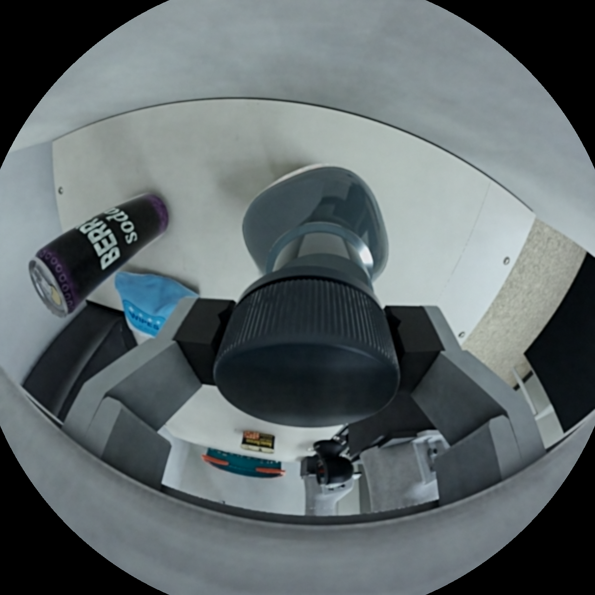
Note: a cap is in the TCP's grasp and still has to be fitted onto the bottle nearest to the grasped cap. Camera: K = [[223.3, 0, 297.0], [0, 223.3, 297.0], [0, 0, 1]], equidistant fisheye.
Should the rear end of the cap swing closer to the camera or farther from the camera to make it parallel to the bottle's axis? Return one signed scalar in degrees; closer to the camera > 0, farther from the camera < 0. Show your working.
Leading end at (308, 332)
10 mm back along its center line: (307, 365)
If it were straight, that would be at (307, 364)
The difference has a component of 1.0 px farther from the camera
At about 2.65 px/mm, that's 1.0 / 2.65 = 0.4 mm
Its rear end leans asin(0.4 / 10) = 2° that way, so its leading end points closer to the camera
=> 2
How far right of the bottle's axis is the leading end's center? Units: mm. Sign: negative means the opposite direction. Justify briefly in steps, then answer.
Leading end at (308, 332), bottle at (320, 303)
Gap along the axis ≈ 12.4 mm
Pushed straight on, it lands at (309, 303)
Its miss has a component of 11.3 px left
Scale that way ≈ 3.37 px/mm
Offset = 11.3 / 3.37 = 3.4 mm
=> -3.4
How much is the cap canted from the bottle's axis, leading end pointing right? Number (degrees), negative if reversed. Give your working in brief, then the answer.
Leading end at (308, 332)
10 mm back along its center line: (307, 365)
If it were straight, that would be at (307, 364)
The difference has a component of 0.3 px left
At about 4.48 px/mm, that's 0.3 / 4.48 = 0.1 mm
Its rear end leans asin(0.1 / 10) = 1° that way, so its leading end points right
=> 1
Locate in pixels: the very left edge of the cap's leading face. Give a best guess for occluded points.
(235, 331)
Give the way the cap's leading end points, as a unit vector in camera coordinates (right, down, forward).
[0.06, -0.62, 0.78]
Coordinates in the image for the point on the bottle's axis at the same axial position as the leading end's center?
(321, 333)
